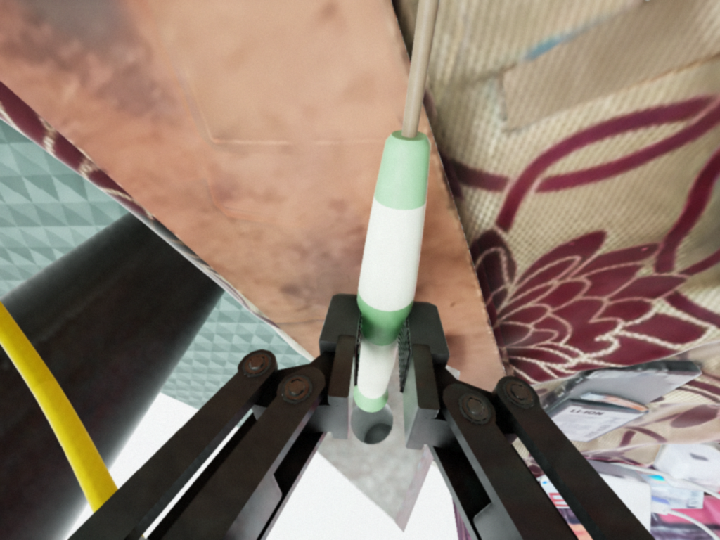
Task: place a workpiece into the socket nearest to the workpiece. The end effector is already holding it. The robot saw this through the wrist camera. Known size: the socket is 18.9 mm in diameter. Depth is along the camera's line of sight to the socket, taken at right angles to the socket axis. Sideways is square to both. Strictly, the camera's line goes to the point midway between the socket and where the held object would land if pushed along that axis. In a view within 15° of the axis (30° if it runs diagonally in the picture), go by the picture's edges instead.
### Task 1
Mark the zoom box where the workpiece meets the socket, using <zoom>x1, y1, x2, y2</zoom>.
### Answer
<zoom>310, 330, 460, 480</zoom>
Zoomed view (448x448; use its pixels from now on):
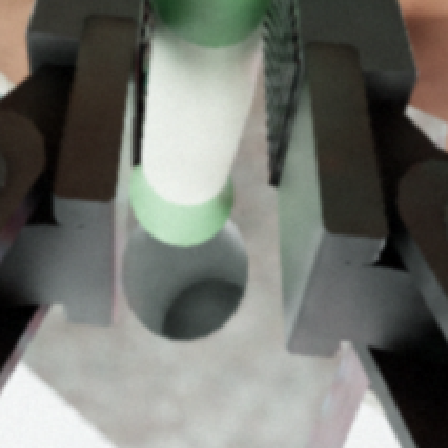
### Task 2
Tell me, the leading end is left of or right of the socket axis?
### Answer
Right
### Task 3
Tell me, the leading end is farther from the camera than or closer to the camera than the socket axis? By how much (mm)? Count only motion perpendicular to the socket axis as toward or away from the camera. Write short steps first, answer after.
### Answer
Leading end at [180, 194], socket at [184, 266]
Gap along the axis ≈ 10.2 mm
Pushed straight in, it lands at [191, 223]
Its miss has a component of 35.6 px farther from the camera
Scale that way ≈ 6.95 px/mm
Offset = 35.6 / 6.95 = 5.1 mm
Answer: Farther, 5.1 mm
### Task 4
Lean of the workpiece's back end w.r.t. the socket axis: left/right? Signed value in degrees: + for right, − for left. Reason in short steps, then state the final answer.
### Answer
Leading end at [180, 194]
30 mm back along its center line: [195, 94]
If it were straight, that would be at [140, 86]
The difference has a component of 47.3 px right
At about 8.46 px/mm, that's 47.3 / 8.46 = 5.6 mm
Its back end leans asin(5.6 / 30) = 11° that way, so its leading end points left
Answer: 11
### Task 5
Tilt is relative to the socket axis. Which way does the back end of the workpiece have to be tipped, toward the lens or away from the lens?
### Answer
Away from the lens
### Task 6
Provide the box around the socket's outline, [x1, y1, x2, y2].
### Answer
[120, 200, 248, 341]
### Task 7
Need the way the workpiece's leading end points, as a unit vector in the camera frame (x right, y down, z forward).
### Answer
[-0.03, 0.73, 0.69]
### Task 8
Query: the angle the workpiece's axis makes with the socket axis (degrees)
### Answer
13 degrees
